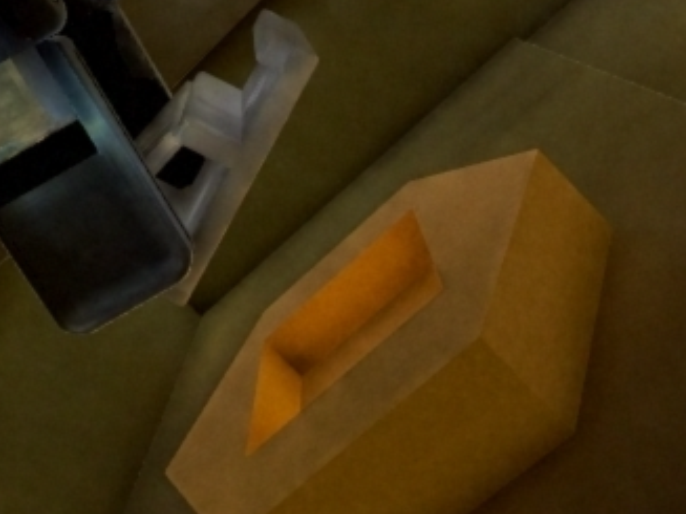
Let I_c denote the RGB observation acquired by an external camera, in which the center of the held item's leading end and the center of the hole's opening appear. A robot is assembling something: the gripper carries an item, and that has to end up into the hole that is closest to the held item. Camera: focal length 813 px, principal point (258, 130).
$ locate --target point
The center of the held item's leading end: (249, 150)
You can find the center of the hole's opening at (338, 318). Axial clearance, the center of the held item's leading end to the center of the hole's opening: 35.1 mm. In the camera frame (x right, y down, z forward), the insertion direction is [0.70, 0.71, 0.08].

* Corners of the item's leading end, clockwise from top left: (300, 25), (321, 58), (183, 310), (199, 213)
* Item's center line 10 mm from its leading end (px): (195, 123)
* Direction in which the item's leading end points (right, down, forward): [0.88, 0.45, 0.12]
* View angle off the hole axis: 72°
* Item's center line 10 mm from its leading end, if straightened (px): (207, 107)
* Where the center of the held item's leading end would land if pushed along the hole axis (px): (393, 295)
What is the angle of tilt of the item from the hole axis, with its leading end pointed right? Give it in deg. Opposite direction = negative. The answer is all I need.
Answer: 18
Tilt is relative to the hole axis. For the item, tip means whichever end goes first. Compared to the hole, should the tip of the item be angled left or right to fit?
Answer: Left.
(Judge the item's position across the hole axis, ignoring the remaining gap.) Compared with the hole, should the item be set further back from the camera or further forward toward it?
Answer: Further back
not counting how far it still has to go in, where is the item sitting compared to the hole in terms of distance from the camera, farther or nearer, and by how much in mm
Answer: nearer, 12.5 mm
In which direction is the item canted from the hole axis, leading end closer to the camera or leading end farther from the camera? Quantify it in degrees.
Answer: 2° farther
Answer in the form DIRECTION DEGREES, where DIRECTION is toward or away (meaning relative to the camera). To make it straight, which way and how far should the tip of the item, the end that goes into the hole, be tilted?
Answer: toward 2
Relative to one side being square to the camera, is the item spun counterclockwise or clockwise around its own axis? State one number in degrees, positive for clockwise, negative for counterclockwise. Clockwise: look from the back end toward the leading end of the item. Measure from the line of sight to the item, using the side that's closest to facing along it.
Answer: 13
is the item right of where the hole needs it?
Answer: yes
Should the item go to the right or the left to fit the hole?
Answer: It should go to the left.
